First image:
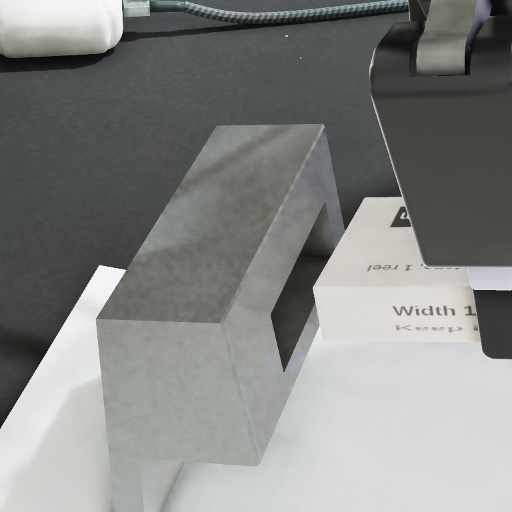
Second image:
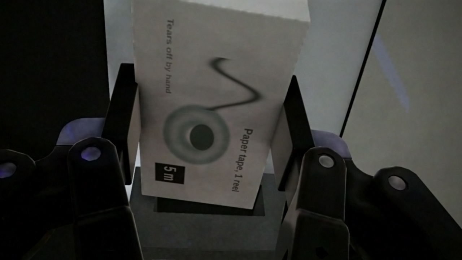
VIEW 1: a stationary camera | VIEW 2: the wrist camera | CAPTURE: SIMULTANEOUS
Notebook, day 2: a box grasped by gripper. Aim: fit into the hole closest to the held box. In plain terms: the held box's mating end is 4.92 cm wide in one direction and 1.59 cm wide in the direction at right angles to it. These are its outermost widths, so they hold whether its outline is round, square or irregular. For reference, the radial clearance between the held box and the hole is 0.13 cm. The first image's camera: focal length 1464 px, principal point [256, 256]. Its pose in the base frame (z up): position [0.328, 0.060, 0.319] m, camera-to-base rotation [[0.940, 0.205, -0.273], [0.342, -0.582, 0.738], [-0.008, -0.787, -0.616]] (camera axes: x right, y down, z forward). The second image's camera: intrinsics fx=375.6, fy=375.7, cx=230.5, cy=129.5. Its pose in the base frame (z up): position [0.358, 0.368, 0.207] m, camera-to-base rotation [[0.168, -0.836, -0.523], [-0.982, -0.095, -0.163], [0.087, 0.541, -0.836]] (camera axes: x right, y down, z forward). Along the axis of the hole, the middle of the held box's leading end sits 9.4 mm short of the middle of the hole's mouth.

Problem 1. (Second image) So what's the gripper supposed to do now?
Turn the box 6 deg counterclockwise, as seen from its back end. Shift the box 5.5 mm right and 2.4 mm away from the camera. Then slide it straight in.
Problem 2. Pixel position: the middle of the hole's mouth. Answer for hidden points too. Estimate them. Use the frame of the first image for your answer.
[305, 283]
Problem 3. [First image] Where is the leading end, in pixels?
[343, 266]
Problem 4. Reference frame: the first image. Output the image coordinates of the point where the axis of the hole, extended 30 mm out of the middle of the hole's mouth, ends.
[415, 286]
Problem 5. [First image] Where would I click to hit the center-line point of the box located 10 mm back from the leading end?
[380, 266]
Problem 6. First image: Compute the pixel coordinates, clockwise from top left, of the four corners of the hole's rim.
[325, 200], [336, 255], [283, 373], [270, 315]
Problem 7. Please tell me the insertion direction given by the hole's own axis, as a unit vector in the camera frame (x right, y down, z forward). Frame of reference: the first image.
[-0.93, -0.02, 0.35]
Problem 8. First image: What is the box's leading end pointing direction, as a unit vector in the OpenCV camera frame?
[-0.93, 0.00, 0.37]
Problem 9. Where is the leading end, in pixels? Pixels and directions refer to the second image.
[199, 188]
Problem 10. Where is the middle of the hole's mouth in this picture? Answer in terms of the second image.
[210, 197]
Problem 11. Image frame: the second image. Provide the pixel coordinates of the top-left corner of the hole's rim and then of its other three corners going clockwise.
[157, 179], [261, 184], [265, 216], [153, 212]
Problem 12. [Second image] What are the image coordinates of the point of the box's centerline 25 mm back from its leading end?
[204, 152]
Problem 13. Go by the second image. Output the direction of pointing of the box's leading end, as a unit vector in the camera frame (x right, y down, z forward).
[-0.14, 0.70, 0.70]
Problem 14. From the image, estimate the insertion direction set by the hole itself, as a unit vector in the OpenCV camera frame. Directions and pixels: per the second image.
[-0.13, 0.71, 0.69]
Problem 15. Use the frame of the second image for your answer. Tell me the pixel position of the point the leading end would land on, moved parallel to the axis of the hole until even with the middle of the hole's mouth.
[198, 200]
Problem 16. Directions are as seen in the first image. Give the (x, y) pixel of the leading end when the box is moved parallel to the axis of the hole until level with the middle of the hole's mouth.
[309, 265]
